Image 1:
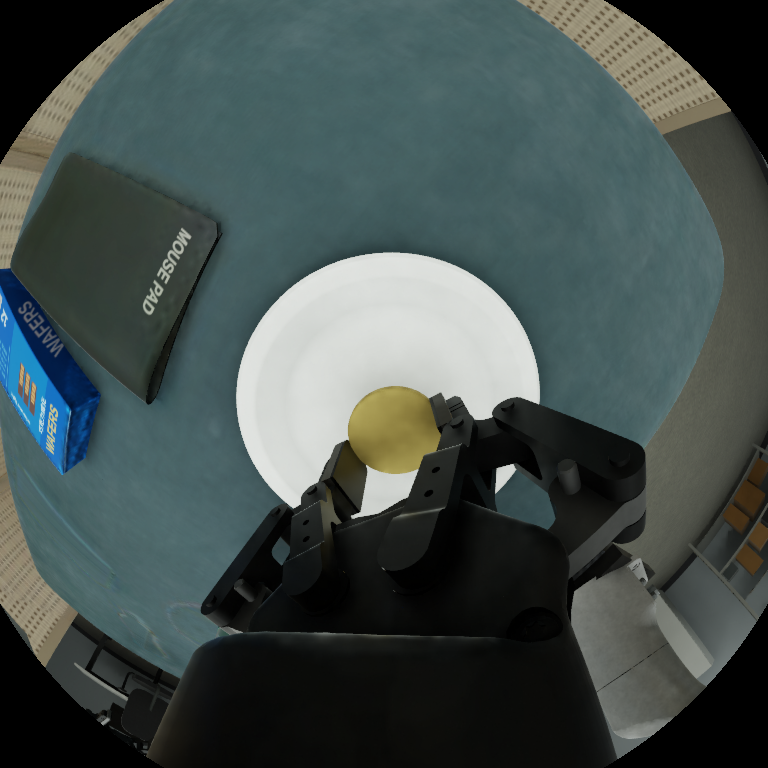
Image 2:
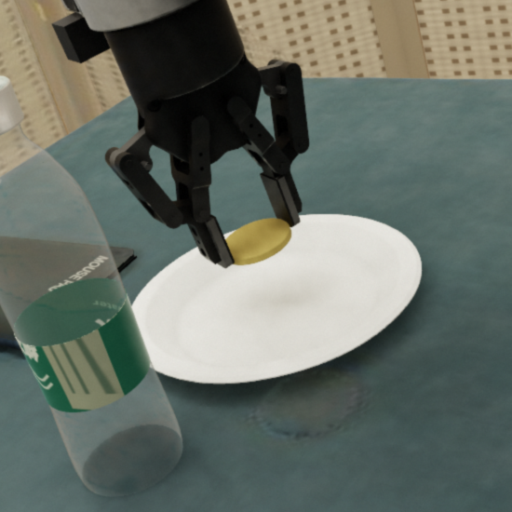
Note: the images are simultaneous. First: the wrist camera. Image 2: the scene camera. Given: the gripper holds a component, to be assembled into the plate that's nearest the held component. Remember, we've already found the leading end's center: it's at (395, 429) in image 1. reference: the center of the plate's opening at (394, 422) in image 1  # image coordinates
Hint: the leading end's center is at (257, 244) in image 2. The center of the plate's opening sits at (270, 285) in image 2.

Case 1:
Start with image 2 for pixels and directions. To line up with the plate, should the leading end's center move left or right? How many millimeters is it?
Right, 0.7 mm
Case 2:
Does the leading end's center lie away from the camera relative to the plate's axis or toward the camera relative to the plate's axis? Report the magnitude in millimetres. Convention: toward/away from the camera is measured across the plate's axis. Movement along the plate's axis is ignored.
Away, 8.4 mm
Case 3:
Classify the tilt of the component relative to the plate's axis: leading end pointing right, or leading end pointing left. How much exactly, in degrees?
Right, 6 deg
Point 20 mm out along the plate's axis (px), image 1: (396, 436)
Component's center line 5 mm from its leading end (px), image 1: (395, 434)
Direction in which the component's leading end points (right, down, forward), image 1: [0.05, -0.30, 0.95]
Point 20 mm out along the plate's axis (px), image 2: (263, 260)
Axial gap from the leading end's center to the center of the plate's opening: 28.3 mm
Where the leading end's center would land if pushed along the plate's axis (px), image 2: (267, 280)
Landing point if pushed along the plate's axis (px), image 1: (391, 410)
